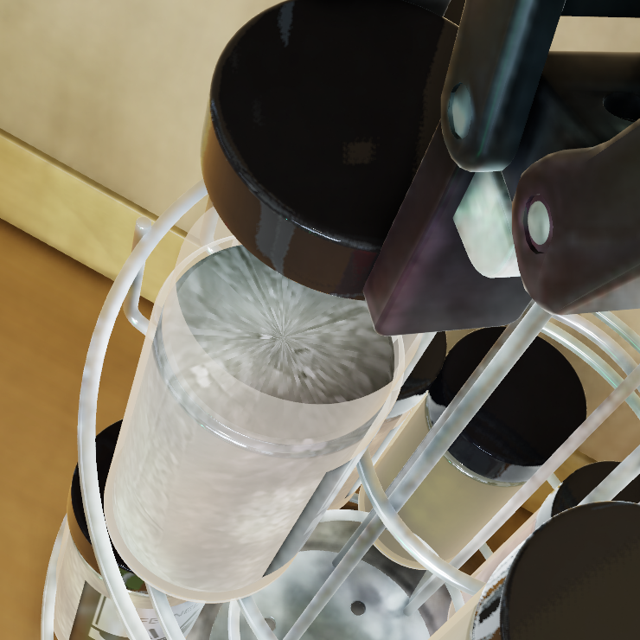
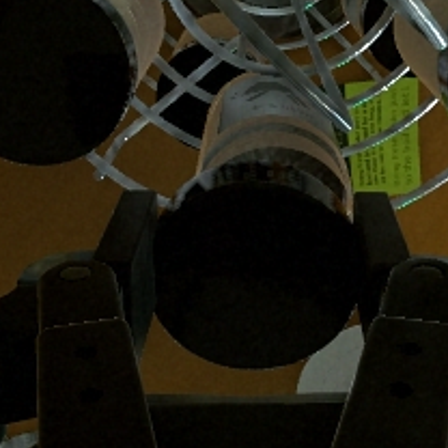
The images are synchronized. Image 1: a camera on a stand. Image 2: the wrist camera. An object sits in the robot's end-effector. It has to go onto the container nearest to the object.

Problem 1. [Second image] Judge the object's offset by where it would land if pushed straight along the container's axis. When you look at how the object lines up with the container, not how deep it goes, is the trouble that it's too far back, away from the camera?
No
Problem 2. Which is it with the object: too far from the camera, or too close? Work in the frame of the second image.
Too close to the camera, 3.2 mm.
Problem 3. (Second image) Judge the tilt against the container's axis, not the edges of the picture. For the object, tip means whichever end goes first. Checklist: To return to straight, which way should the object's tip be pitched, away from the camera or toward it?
The tip should be pitched 4° away from the camera.
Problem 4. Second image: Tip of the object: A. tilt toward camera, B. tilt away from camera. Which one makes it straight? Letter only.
B
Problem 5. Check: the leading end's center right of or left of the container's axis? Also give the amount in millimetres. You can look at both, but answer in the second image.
4.7 mm left
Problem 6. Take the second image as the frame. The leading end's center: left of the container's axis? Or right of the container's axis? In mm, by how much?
4.7 mm left
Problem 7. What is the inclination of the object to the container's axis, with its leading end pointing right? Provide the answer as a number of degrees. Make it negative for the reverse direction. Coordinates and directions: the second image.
1
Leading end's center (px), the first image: (358, 168)
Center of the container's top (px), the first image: (283, 336)
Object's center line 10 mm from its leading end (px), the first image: (373, 123)
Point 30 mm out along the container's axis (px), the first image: (329, 233)
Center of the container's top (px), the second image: (272, 202)
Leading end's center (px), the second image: (254, 254)
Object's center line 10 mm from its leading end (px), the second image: (254, 277)
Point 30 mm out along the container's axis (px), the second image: (275, 249)
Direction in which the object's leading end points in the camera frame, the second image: [-0.03, -0.40, 0.91]
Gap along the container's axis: 39.0 mm
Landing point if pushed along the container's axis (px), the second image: (254, 192)
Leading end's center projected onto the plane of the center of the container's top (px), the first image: (294, 310)
